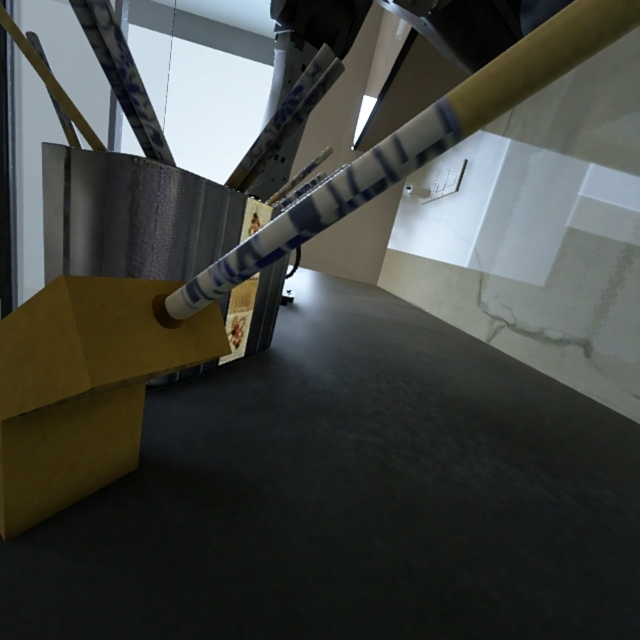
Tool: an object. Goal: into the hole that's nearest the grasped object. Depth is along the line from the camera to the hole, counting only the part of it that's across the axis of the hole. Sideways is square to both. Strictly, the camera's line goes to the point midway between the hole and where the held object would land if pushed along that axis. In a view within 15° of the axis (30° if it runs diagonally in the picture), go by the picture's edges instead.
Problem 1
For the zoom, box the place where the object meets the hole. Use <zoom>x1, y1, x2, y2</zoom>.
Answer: <zoom>110, 220, 240, 350</zoom>
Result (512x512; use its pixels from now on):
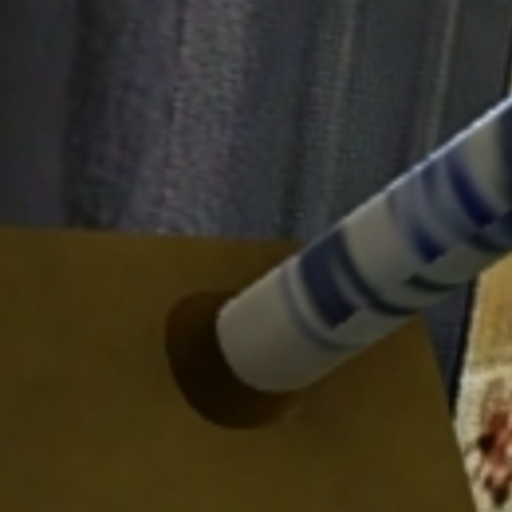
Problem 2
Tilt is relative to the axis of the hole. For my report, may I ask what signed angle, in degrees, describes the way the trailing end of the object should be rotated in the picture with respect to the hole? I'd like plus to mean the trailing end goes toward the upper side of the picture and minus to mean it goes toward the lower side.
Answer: -6.3°
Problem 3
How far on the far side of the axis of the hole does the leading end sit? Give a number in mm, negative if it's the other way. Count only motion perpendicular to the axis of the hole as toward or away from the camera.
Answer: -0.3
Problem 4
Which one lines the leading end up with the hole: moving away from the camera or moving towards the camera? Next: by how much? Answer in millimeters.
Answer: away, 0.3 mm
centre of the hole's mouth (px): (238, 358)
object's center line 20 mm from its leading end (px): (470, 207)
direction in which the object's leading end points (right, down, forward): [-0.81, 0.39, 0.43]
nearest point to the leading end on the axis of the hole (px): (263, 346)
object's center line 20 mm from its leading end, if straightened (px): (482, 245)
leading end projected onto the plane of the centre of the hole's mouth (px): (236, 362)
